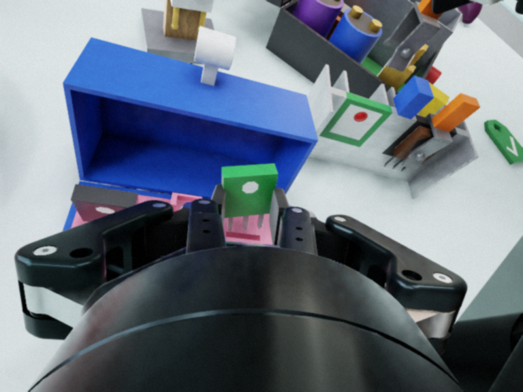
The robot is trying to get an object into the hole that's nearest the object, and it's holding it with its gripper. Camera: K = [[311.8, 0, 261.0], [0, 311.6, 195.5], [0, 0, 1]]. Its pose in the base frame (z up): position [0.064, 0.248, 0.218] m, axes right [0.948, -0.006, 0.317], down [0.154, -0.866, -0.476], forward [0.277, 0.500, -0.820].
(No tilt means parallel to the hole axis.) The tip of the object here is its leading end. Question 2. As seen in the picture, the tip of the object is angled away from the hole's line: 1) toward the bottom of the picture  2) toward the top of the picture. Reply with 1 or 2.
1
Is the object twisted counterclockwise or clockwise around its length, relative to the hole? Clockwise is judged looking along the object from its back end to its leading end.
counterclockwise
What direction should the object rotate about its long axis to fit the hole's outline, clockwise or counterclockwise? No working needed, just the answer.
clockwise
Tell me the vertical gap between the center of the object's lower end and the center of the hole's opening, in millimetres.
11.0 mm
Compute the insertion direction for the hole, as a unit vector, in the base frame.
[0.00, 0.00, -1.00]
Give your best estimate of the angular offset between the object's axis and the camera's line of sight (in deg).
37 degrees
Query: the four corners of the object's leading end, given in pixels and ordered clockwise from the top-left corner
[228, 230], [260, 227], [260, 229], [228, 232]
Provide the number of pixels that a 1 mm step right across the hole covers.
1.4
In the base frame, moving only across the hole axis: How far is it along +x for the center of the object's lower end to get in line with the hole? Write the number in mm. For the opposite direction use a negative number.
2.1
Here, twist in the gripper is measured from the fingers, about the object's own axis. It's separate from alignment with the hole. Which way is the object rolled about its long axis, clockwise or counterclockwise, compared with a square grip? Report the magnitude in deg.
counterclockwise, 13 degrees
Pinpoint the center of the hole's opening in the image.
[243, 236]
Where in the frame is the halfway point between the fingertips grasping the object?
[248, 201]
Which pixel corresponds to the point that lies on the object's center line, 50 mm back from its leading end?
[249, 175]
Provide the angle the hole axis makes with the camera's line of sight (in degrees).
27 degrees
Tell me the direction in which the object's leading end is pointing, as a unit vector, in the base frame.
[0.22, -0.23, -0.95]
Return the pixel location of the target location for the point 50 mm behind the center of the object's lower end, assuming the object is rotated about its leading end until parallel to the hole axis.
[269, 194]
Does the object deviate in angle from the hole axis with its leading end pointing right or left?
right
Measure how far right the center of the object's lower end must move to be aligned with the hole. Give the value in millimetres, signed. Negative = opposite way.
2.1
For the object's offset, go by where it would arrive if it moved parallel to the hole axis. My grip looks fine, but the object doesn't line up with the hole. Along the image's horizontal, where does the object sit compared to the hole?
To the left of it.
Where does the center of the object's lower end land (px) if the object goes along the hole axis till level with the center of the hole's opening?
[240, 235]
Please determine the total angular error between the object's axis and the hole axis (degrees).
18 degrees
